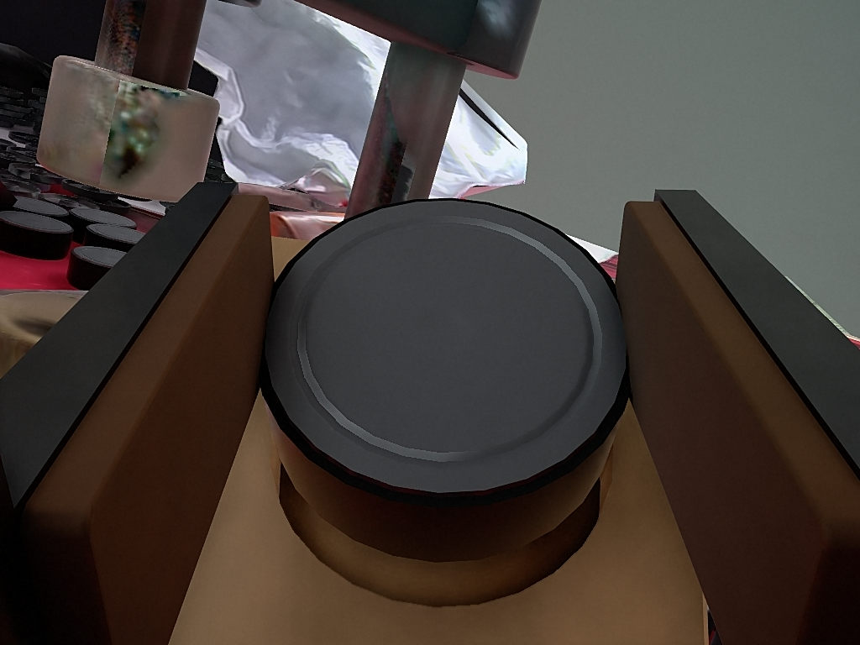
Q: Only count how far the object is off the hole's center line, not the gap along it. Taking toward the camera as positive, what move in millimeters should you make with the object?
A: -1.6 mm
